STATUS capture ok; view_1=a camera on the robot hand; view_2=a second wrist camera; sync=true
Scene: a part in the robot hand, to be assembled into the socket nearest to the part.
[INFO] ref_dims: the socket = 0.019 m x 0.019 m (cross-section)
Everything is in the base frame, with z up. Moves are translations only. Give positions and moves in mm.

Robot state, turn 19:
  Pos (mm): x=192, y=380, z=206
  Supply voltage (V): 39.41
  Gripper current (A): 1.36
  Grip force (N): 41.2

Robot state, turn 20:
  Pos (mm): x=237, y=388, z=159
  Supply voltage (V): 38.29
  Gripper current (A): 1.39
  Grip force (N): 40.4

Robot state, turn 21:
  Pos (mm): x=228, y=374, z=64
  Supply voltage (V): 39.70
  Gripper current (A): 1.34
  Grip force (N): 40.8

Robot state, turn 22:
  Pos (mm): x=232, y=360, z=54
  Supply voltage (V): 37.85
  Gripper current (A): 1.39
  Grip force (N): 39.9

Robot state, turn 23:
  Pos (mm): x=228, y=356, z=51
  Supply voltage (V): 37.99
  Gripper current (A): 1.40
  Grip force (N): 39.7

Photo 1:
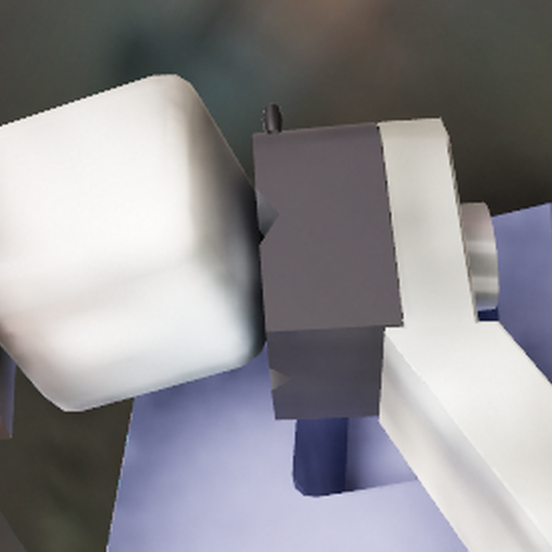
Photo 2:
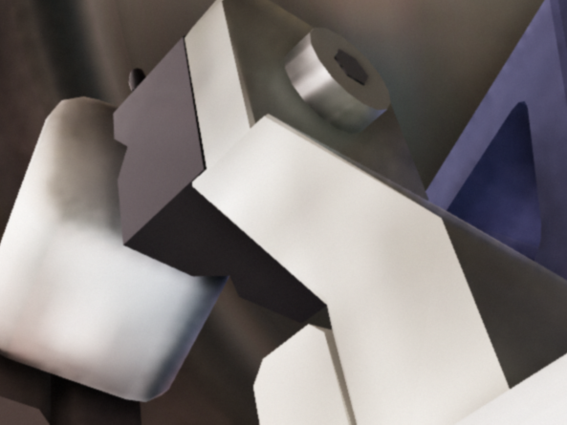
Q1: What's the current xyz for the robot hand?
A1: x=228, y=356, z=51
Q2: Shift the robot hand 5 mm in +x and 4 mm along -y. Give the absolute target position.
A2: x=233, y=352, z=51
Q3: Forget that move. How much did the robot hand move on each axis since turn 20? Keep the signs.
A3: x=-9, y=-32, z=-108
